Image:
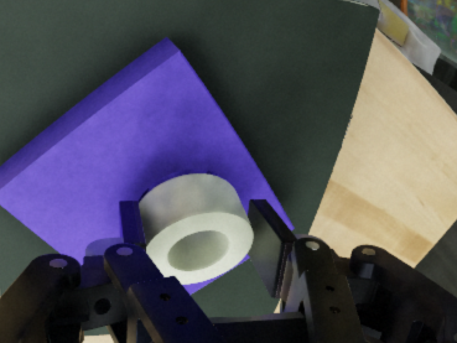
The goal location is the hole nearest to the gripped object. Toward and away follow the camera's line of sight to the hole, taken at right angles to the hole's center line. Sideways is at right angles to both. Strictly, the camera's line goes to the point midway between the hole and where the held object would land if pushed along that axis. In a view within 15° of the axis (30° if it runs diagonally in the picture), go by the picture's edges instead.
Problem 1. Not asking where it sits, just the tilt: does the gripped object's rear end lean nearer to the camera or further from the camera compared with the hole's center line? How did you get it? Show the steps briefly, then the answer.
If it were straight, the gripped object would be seen about 41° from end-on
It's seen about 51° from end-on
Its rear end leans 51 - 41 = 10° further from the camera, so its leading end points nearer to the camera
So: further
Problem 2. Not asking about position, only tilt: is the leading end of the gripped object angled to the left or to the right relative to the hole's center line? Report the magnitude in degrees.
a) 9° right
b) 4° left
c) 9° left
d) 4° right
d
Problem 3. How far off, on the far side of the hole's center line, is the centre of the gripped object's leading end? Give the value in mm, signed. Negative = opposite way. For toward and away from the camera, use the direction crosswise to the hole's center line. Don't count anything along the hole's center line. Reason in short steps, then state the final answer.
Leading end at (186, 213), hole at (185, 215)
Gap along the axis ≈ 8.1 mm
Pushed straight in, it lands at (180, 201)
Its miss has a component of 15.0 px nearer to the camera
Scale that way ≈ 1.81 px/mm
Offset = 15.0 / 1.81 = 8.3 mm
So: -8.3
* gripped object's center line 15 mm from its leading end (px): (195, 242)
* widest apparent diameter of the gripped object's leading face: 108 px
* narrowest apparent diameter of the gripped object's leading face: 70 px
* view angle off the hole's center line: 42°
